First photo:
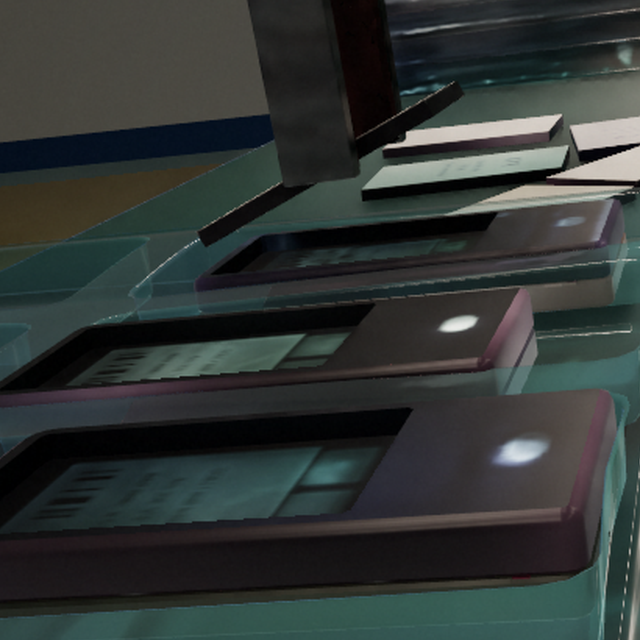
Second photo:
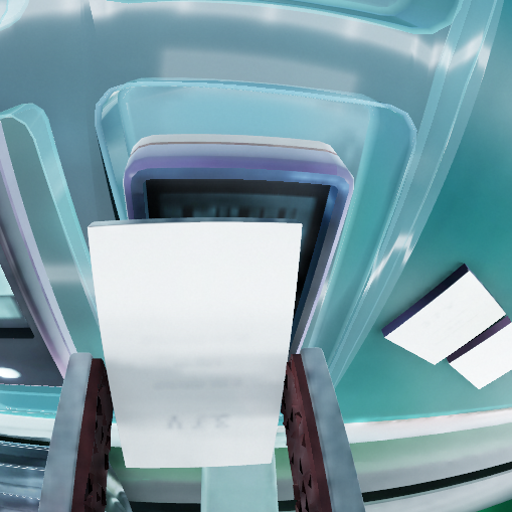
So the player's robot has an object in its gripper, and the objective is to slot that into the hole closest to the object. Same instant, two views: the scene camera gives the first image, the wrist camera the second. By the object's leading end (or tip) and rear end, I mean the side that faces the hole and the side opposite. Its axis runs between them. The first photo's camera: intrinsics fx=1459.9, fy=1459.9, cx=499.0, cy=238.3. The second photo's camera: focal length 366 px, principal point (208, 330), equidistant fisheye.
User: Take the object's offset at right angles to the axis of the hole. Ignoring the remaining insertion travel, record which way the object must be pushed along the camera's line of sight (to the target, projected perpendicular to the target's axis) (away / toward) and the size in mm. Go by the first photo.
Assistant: Away, 10.0 mm
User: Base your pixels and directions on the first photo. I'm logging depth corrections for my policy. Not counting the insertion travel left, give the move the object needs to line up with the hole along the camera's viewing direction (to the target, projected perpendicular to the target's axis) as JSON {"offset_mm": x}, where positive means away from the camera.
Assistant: {"offset_mm": 10.0}
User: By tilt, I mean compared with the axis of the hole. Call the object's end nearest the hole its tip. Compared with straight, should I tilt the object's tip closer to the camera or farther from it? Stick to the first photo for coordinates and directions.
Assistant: Farther from the camera.
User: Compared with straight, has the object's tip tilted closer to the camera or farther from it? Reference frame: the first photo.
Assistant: Closer to the camera.
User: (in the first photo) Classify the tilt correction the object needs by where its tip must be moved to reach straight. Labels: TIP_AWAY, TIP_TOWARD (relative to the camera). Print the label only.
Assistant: TIP_AWAY
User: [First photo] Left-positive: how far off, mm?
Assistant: 2.1 mm
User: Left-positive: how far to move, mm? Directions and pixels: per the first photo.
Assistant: -2.1 mm
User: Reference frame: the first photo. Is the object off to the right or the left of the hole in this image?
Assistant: The left
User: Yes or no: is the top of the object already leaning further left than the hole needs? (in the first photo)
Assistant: yes
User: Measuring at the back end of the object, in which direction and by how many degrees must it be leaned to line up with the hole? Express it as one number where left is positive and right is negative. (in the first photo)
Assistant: -21.6°
